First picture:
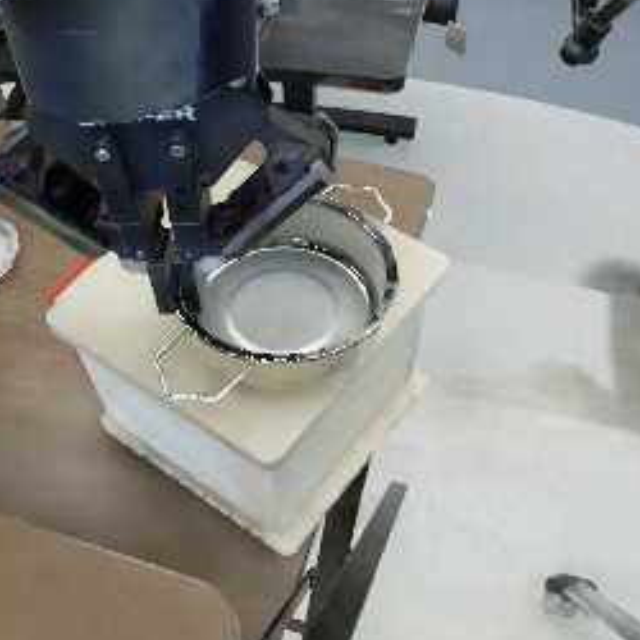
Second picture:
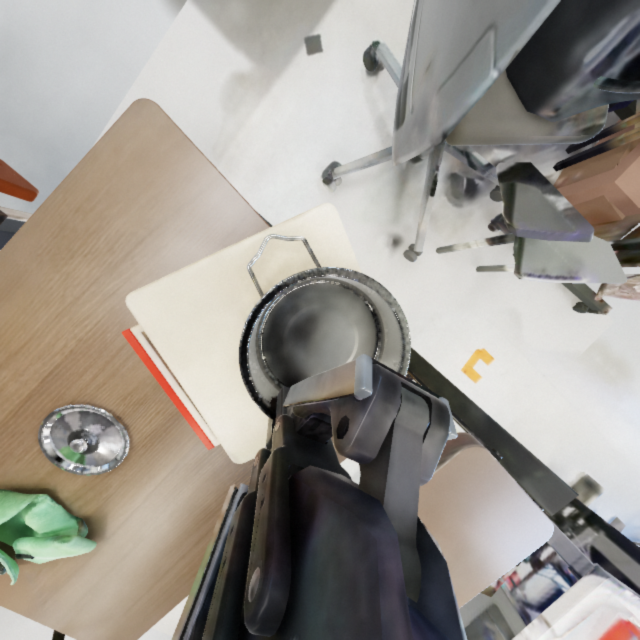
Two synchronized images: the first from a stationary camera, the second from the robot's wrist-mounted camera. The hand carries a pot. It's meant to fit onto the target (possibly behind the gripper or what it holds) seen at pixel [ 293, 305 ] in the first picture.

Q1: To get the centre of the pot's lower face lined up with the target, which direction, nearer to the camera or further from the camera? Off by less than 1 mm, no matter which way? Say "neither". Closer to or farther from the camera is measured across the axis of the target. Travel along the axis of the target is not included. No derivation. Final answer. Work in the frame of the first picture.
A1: Further

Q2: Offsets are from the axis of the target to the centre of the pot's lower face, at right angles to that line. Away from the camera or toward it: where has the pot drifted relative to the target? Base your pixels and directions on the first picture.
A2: Toward it

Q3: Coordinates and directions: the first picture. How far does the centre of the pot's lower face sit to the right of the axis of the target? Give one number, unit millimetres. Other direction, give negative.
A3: -5

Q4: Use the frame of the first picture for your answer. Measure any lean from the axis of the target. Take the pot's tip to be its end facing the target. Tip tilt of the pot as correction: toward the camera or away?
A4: As correction, the tip should be tilted 2.1° toward the camera.

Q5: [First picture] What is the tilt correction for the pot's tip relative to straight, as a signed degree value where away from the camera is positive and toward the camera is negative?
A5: -2.1°
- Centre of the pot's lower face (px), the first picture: x=282, y=311
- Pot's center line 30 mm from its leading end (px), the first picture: x=282, y=269
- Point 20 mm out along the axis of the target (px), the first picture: x=292, y=277
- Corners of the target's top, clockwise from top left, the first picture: x=115, y=367, x=311, y=187, x=456, y=258, x=272, y=470
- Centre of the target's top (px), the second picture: x=316, y=330
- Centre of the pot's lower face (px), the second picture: x=321, y=341
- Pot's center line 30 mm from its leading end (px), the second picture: x=329, y=356
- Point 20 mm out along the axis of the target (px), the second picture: x=319, y=338
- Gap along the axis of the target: 3 mm
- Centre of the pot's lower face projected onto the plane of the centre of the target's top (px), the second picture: x=321, y=340
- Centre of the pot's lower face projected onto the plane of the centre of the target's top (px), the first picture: x=283, y=315
